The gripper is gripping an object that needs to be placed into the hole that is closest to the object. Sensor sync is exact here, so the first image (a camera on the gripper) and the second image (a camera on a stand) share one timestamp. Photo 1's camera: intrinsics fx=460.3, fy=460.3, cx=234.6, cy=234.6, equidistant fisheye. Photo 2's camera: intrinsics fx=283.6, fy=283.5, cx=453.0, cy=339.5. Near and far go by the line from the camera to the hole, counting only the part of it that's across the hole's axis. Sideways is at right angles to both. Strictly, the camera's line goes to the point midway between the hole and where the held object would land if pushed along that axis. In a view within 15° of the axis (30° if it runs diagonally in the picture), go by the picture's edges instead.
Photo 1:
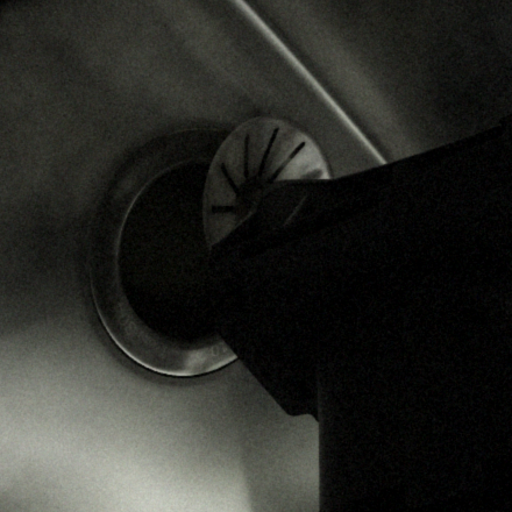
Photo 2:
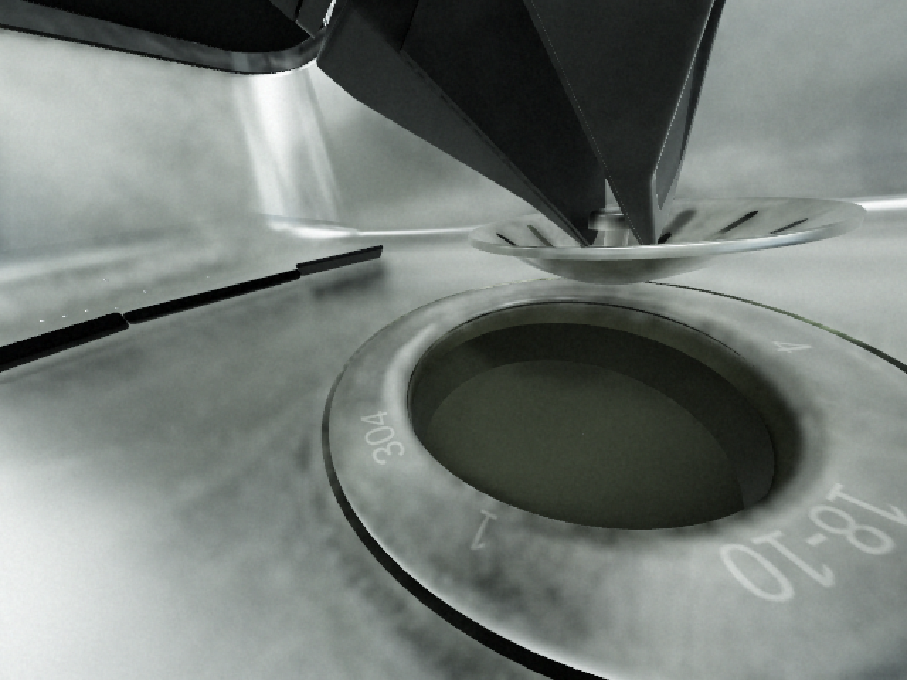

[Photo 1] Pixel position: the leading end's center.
(256, 207)
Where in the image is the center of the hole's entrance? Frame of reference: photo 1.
(208, 256)
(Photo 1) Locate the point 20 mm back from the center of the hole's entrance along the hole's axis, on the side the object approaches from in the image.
(236, 261)
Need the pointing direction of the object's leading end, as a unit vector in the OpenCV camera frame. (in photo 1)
[-0.65, -0.08, 0.76]
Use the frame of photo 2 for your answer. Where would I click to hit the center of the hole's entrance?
(560, 343)
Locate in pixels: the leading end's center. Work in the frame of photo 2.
(609, 274)
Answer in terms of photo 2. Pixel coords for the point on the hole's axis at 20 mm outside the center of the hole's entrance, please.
(564, 265)
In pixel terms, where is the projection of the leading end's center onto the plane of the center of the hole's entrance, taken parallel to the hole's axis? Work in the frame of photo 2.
(605, 302)
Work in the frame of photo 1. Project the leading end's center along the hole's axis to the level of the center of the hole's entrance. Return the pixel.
(243, 206)
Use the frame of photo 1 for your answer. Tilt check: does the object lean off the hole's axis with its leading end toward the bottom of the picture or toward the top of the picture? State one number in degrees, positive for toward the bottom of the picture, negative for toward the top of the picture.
0.4
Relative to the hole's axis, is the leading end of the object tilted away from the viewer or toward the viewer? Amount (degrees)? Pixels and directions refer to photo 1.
toward, 0.6°
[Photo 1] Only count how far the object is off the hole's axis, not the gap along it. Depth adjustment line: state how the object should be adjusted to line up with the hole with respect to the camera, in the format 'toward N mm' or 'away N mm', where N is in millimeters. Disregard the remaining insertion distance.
toward 17.4 mm
